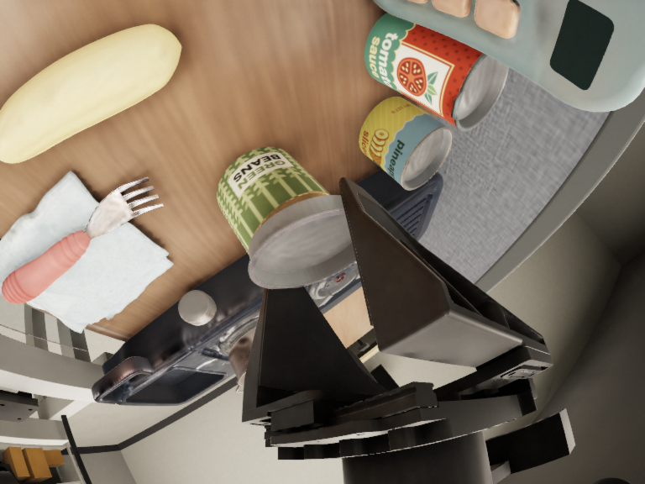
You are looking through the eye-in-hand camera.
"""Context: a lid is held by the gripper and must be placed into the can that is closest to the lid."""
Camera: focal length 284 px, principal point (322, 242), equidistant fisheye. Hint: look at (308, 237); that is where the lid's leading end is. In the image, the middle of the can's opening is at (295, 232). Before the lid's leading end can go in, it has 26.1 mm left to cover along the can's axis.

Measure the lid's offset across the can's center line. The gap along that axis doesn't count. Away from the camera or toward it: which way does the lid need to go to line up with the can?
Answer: away
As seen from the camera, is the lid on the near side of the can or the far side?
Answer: near
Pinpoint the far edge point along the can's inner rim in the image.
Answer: (309, 249)
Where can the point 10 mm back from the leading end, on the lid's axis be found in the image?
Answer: (316, 254)
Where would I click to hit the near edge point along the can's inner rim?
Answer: (276, 209)
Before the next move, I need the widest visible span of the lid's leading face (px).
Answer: 124 px
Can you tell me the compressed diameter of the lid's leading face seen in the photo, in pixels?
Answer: 63 px
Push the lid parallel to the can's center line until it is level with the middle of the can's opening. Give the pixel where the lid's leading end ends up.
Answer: (281, 203)
